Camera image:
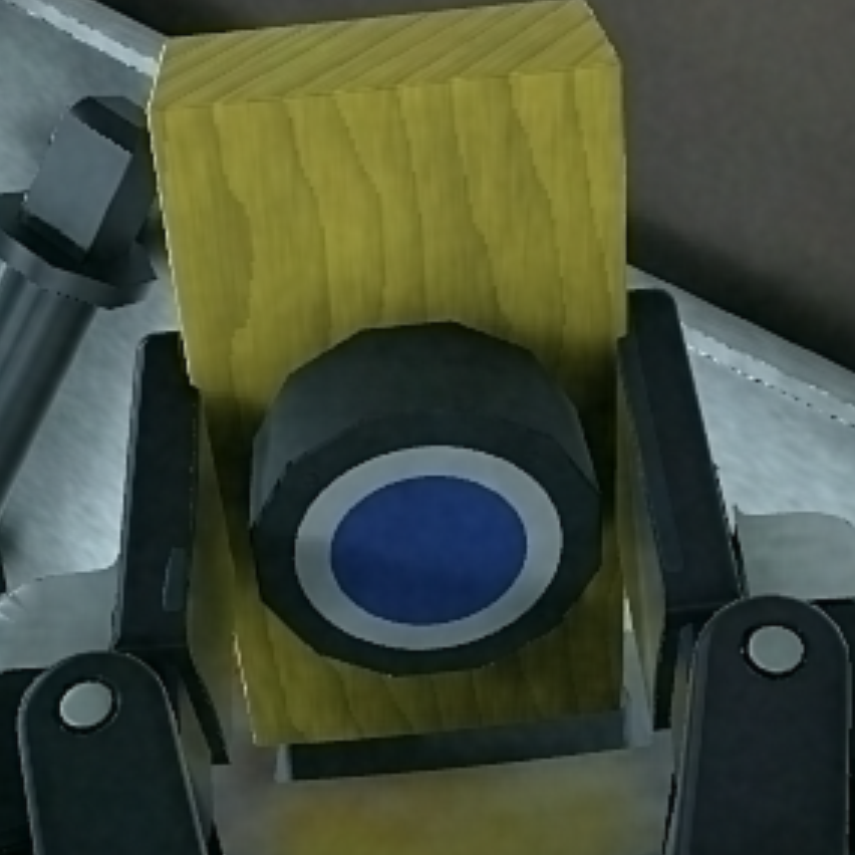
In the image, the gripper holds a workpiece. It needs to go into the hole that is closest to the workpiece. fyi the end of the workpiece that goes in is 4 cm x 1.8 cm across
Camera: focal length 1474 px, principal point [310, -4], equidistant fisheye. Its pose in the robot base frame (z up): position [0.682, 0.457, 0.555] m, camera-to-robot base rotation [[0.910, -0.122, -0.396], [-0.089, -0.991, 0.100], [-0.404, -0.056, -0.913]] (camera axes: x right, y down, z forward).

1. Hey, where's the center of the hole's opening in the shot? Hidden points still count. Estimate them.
[459, 734]

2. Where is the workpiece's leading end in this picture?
[433, 678]

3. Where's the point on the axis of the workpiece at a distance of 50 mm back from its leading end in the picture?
[402, 303]

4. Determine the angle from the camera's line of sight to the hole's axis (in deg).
67°

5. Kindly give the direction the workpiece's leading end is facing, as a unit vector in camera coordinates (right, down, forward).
[0.10, 0.95, 0.31]

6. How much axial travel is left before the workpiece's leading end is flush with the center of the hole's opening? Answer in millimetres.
6.6 mm

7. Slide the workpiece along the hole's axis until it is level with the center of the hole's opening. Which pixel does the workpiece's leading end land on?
[437, 729]

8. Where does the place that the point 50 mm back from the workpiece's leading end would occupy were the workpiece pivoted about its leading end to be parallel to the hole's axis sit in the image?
[397, 245]

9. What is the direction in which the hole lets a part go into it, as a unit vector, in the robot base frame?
[0.00, -1.00, 0.00]

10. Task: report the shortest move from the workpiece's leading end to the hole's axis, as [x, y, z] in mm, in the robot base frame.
[2.9, 0.0, 0.9]

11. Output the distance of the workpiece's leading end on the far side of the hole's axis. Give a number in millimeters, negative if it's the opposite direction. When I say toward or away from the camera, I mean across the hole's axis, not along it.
1.9

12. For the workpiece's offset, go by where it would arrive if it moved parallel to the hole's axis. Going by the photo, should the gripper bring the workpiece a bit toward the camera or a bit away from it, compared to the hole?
A bit toward the camera, 1.9 mm.

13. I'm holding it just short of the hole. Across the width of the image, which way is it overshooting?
To the left.

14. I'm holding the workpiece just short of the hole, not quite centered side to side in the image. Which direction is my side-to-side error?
Leftward.

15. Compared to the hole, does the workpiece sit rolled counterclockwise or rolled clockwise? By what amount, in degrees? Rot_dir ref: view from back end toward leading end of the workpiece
0°

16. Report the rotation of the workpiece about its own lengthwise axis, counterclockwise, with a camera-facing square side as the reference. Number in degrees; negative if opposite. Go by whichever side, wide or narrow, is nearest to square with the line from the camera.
1

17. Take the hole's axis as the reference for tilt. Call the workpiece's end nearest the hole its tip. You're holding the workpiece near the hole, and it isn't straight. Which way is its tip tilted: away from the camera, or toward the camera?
away

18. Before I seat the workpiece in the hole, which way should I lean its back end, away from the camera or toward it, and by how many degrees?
Away from the camera, by 24 degrees.
